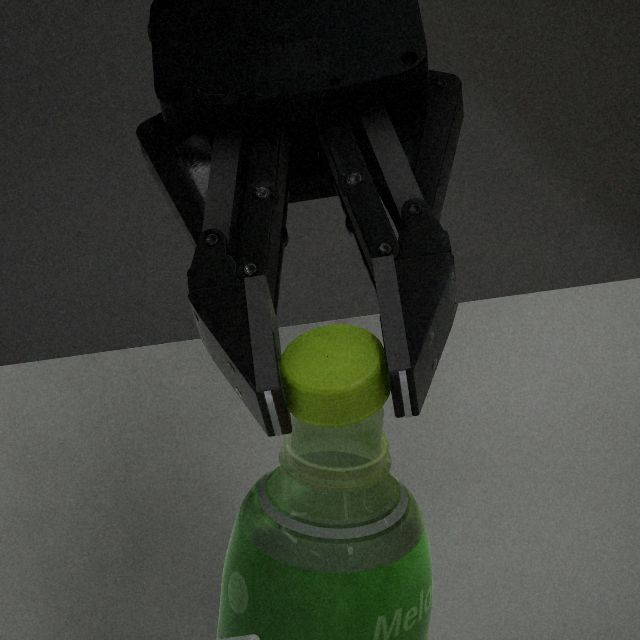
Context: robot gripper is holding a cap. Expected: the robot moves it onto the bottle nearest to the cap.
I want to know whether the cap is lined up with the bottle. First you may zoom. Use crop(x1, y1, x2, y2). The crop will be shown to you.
crop(250, 300, 430, 480)
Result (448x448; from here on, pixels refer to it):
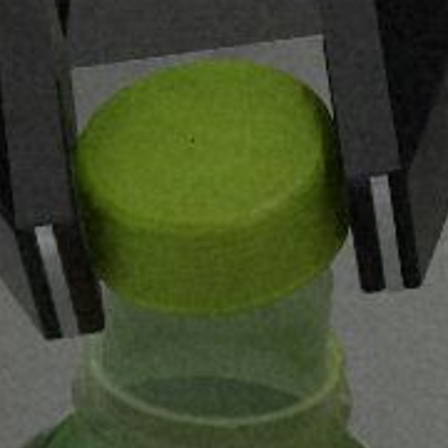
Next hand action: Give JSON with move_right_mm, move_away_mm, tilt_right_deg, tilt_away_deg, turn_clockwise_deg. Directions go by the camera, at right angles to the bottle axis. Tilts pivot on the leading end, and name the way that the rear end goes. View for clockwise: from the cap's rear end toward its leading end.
{"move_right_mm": 0.5, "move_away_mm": 0.0, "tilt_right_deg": 11, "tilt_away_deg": 12, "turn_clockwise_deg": 0}
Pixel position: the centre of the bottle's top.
[219, 274]
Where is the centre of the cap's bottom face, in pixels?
[218, 223]
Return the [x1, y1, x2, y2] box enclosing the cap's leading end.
[84, 134, 352, 317]
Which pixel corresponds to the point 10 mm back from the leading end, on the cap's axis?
[205, 157]
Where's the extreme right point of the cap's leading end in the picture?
[352, 214]
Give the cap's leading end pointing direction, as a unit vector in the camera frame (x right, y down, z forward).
[0.15, 0.76, 0.64]
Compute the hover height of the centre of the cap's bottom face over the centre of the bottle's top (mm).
6.5 mm
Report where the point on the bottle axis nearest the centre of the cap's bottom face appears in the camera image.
[222, 224]
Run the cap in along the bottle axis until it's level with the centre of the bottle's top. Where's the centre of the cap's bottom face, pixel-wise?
[214, 273]
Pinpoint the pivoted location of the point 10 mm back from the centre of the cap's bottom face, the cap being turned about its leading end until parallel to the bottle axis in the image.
[223, 145]
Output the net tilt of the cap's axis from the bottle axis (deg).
16 degrees
